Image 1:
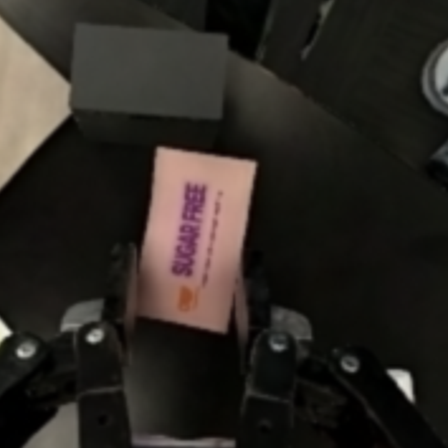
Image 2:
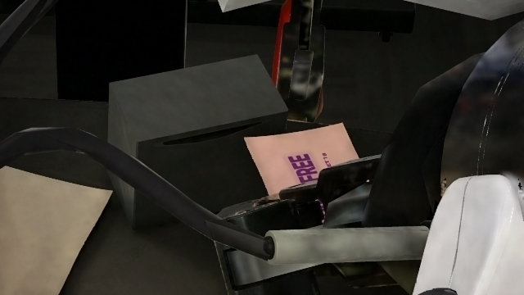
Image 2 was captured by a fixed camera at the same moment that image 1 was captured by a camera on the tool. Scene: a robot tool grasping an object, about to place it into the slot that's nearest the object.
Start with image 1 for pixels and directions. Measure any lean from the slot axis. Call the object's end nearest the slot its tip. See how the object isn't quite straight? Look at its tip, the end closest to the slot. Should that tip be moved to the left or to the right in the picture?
Left
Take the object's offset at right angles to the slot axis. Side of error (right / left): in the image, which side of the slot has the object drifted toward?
Right
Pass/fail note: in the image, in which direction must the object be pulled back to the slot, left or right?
Left
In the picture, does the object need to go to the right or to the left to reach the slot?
It needs to go to the left.
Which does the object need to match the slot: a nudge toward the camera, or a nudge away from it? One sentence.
It needs a nudge away from the camera.
